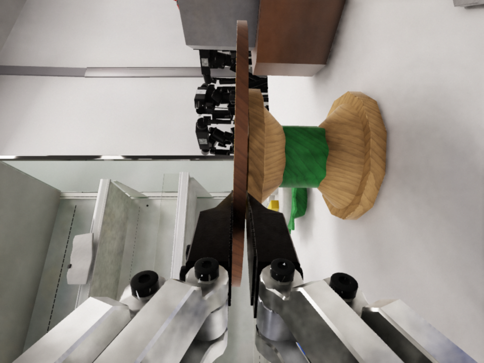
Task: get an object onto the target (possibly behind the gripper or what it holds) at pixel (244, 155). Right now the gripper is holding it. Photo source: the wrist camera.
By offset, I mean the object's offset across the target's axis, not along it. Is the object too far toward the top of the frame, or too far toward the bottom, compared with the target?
Too far toward the bottom

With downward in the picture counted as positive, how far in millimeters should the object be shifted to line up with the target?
-3 mm
